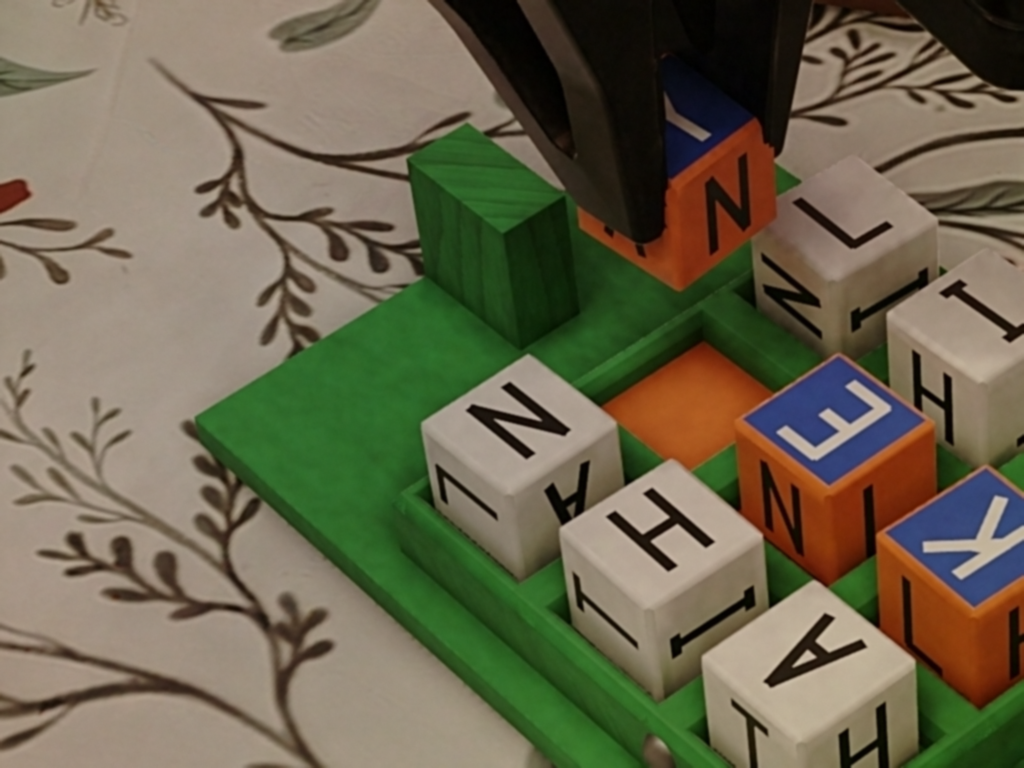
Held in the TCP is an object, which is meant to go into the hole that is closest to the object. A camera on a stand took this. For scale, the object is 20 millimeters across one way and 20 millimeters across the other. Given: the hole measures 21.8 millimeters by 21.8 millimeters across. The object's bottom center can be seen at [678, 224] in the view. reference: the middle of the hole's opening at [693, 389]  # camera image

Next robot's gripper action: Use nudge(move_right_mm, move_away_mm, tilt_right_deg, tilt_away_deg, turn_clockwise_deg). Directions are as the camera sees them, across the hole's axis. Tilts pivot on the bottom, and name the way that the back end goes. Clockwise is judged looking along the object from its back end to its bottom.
nudge(-0.2, 0.1, -1, 2, 5)
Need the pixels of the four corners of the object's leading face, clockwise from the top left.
[575, 229], [677, 154], [782, 219], [679, 297]
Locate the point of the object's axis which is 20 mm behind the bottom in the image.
[670, 115]
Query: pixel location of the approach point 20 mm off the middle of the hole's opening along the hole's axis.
[683, 287]
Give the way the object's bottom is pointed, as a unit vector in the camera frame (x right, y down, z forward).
[0.09, 0.69, 0.72]
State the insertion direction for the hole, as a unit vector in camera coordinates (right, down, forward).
[0.11, 0.71, 0.69]
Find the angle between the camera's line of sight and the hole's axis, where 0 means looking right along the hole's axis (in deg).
46°
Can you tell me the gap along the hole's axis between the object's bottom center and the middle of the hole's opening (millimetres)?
31.8 mm
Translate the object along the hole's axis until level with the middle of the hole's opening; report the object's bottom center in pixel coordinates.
[694, 390]
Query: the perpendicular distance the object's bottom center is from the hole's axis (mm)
0.2 mm
